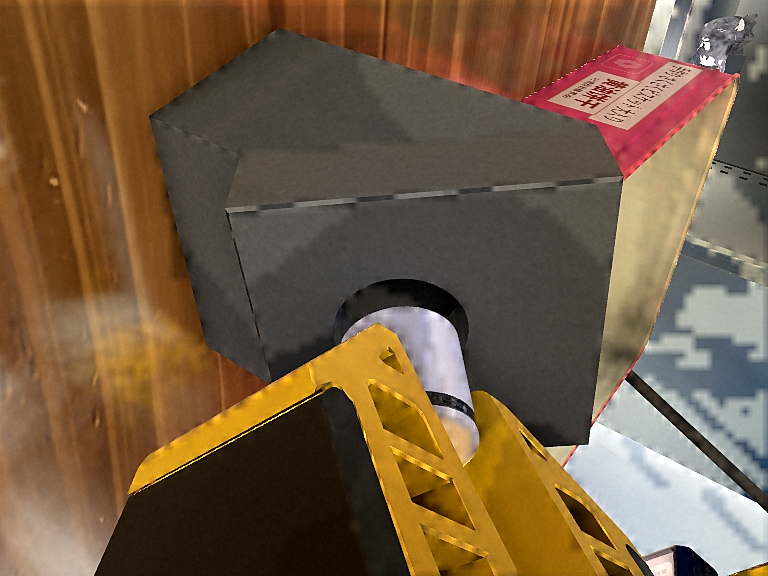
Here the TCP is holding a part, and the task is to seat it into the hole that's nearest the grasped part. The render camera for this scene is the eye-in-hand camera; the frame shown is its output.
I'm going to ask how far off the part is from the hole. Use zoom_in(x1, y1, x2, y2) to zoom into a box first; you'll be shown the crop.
zoom_in(290, 200, 530, 440)
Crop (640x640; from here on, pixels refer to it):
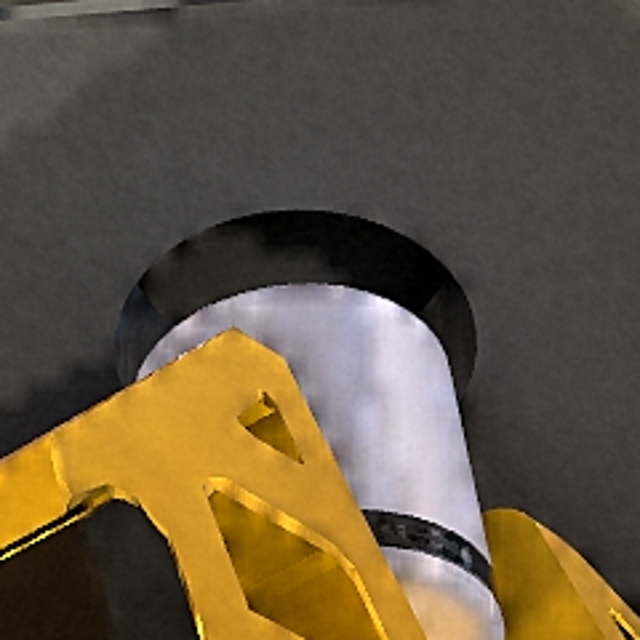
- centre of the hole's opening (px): [295, 353]
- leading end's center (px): [290, 387]
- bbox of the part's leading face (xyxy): [132, 279, 448, 484]
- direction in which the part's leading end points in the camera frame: [-0.09, -0.71, 0.70]
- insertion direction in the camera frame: [-0.01, -0.62, 0.78]
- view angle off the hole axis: 42 deg
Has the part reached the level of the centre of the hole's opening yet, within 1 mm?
no
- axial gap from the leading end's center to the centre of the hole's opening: 5.4 mm
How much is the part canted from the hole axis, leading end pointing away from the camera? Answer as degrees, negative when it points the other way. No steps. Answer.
-7
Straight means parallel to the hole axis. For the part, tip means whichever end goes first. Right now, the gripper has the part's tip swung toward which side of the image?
Left
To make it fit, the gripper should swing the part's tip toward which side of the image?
Right
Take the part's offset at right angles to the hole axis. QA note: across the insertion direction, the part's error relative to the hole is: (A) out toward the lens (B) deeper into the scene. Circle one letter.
A
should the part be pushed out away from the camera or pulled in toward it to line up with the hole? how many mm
pushed out away from the camera, 1.7 mm
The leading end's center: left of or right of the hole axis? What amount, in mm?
left, 0.5 mm
